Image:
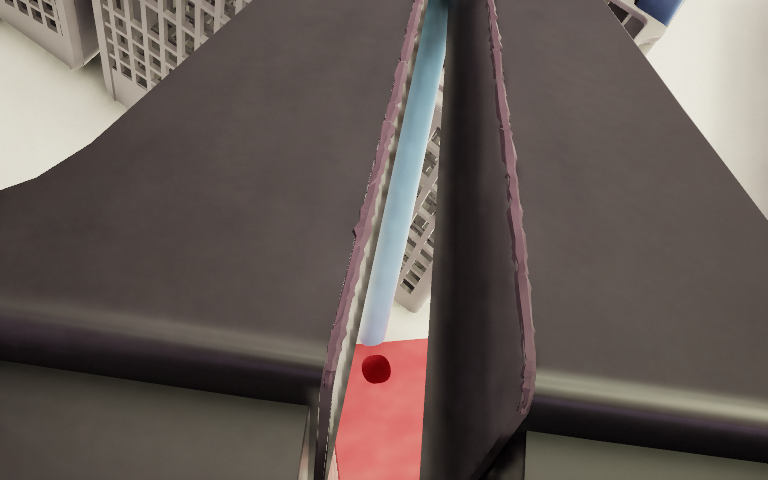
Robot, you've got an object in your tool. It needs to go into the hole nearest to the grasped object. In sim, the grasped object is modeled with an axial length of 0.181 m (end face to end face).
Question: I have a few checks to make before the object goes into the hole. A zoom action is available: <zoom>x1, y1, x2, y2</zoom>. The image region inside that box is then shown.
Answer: <zoom>330, 290, 440, 400</zoom>
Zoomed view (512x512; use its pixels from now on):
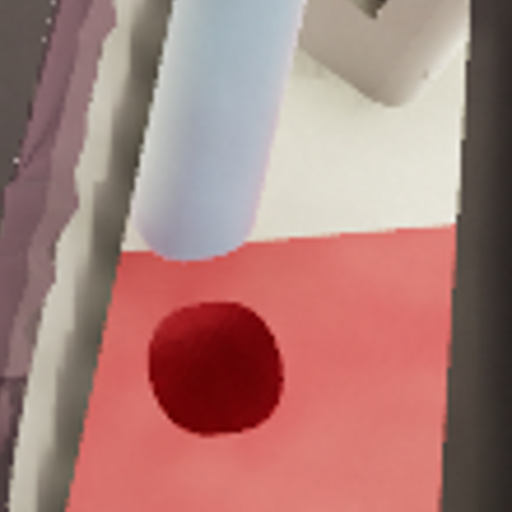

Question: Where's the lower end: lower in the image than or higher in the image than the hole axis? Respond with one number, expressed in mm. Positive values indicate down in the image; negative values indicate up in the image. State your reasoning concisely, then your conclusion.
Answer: Lower end at (192, 208), hole at (215, 368)
Gap along the axis ≈ 9.7 mm
Pushed straight in, it lands at (163, 256)
Its miss has a component of 108.2 px up in the image
Scale that way ≈ 15.57 px/mm
Offset = 108.2 / 15.57 = 6.9 mm
Final answer: -6.9

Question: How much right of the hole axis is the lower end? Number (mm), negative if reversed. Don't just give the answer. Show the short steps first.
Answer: Lower end at (192, 208), hole at (215, 368)
Gap along the axis ≈ 9.7 mm
Pushed straight in, it lands at (163, 256)
Its miss has a component of 53.4 px left
Scale that way ≈ 15.87 px/mm
Offset = 53.4 / 15.87 = 3.4 mm
Final answer: -3.4
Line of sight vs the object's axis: 18°
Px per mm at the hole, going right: 15.9
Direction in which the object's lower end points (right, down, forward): [-0.07, 0.42, 0.91]
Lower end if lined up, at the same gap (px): (247, 323)
